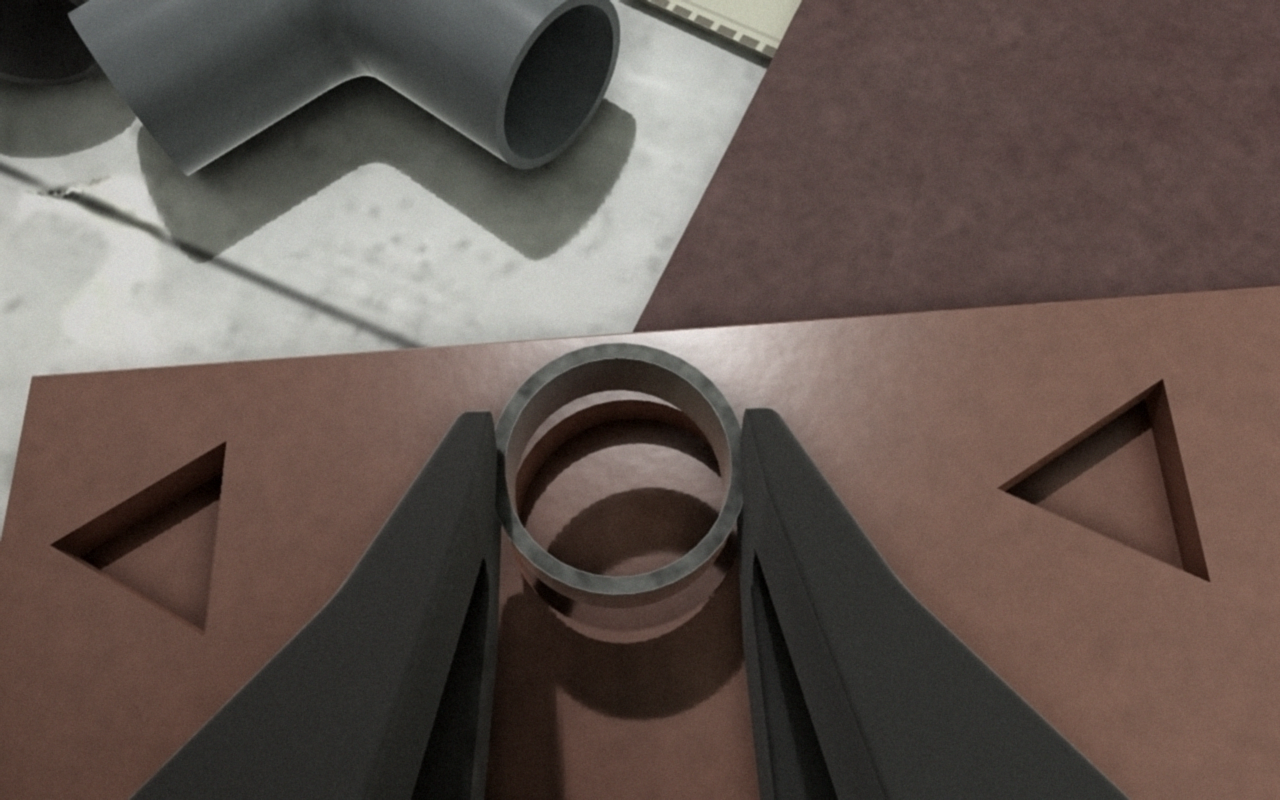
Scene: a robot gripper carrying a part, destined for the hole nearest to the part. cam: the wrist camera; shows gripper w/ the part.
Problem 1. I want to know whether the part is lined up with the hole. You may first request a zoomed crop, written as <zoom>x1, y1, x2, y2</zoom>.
<zoom>380, 220, 870, 710</zoom>
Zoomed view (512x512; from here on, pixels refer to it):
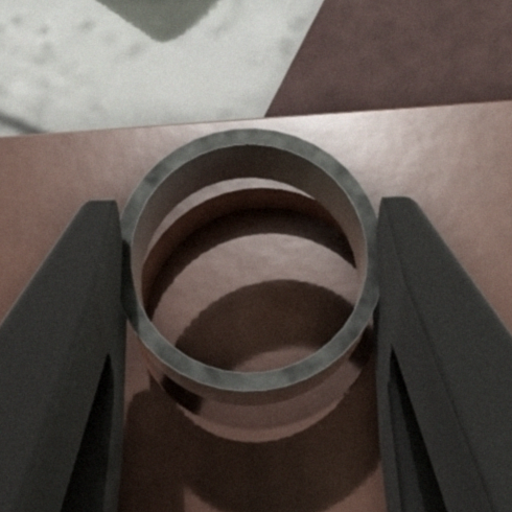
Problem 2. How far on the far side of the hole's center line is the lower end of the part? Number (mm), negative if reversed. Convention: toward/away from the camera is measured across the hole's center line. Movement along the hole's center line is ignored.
0
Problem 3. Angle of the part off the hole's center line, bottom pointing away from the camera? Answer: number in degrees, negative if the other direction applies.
6
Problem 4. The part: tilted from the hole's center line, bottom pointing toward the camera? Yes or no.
no
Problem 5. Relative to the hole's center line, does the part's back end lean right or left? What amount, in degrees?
right, 4°
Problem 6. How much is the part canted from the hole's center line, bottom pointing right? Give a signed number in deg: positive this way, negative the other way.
-4
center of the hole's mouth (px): (256, 303)
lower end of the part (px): (249, 280)
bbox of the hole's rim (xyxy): [133, 188, 381, 428]
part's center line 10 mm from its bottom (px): (249, 257)
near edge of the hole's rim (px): (300, 420)
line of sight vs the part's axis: 14°
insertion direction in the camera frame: [0.09, 0.37, 0.92]
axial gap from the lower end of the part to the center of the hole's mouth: 9 mm
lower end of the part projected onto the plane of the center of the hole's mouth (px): (257, 302)
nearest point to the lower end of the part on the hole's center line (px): (248, 281)
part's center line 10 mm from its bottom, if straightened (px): (238, 250)
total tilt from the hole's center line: 7°
